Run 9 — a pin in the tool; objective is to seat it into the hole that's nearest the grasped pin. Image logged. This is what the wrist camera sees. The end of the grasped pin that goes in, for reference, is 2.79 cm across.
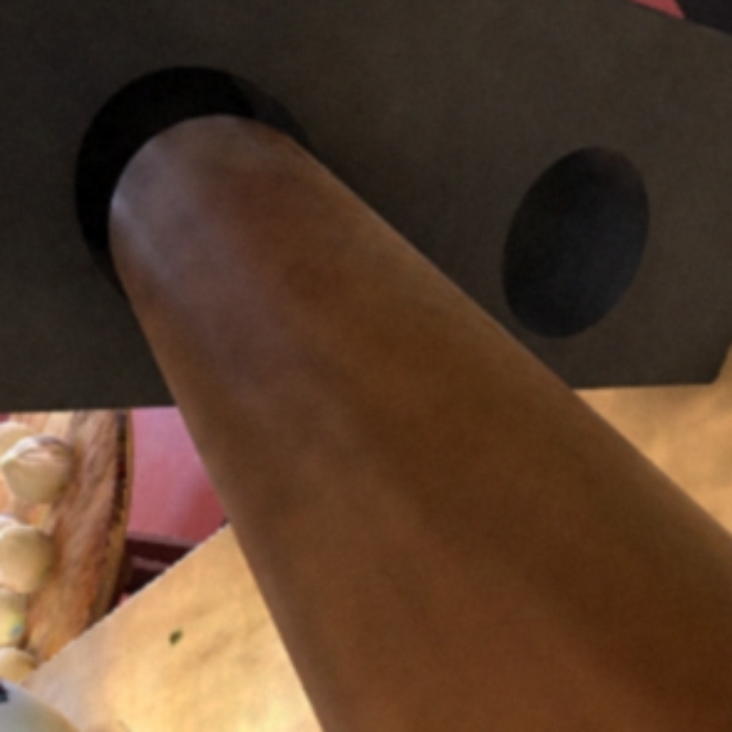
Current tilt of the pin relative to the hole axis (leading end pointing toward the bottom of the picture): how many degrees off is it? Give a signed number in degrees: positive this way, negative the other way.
-3
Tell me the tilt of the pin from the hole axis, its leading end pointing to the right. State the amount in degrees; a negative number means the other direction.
3
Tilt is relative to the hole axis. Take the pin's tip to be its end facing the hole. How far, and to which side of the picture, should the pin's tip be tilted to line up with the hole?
3° to the left
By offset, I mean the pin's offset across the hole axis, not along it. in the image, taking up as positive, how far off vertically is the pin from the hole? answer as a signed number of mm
-2.4 mm
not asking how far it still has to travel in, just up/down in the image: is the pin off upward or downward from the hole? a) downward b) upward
a
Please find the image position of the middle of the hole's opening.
(214, 214)
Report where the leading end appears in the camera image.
(233, 242)
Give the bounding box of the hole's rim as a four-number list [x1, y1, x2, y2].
[73, 66, 329, 335]
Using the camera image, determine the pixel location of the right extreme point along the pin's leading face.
(340, 222)
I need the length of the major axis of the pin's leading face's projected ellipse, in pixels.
243 px
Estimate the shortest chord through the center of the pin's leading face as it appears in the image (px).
225 px
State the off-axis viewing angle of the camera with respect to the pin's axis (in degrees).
24 degrees
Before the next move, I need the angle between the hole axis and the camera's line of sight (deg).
21 degrees
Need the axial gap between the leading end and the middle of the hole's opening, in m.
0.0033 m
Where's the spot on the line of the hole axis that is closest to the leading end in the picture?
(222, 223)
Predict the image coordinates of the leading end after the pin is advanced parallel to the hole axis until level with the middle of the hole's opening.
(225, 234)
